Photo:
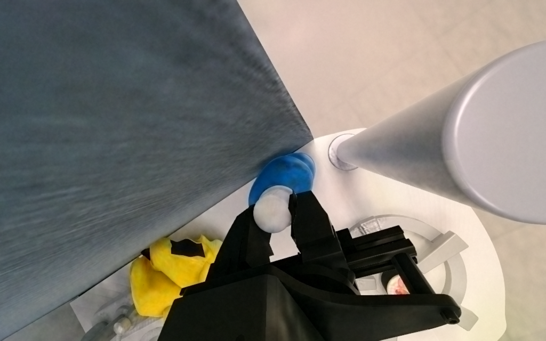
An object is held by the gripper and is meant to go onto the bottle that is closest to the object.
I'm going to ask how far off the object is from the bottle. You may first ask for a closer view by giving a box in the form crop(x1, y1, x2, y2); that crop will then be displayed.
crop(230, 160, 330, 260)
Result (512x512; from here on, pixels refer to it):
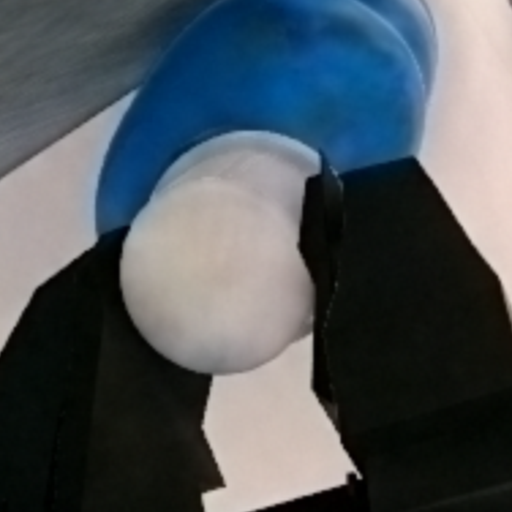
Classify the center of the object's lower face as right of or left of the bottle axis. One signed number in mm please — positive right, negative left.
6.3
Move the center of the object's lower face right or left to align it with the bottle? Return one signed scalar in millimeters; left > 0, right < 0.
6.3
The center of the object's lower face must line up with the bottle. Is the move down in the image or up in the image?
Up
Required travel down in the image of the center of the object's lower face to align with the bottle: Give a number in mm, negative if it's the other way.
-3.3
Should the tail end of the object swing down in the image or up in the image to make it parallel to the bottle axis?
Down
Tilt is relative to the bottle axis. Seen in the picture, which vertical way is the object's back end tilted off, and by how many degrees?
Up, 3°
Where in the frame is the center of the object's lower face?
(255, 234)
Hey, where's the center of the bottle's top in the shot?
(211, 200)
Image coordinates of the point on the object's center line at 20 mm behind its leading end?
(220, 270)
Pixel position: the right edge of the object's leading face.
(360, 240)
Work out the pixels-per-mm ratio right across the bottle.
7.7
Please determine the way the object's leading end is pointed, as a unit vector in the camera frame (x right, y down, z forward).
[0.21, -0.01, 0.98]
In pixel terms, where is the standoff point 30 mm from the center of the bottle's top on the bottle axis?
(141, 264)
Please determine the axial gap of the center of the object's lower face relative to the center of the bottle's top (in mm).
3.4 mm
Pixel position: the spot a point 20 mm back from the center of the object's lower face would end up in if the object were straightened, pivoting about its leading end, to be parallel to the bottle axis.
(219, 281)
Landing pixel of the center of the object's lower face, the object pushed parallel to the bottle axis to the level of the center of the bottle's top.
(260, 228)
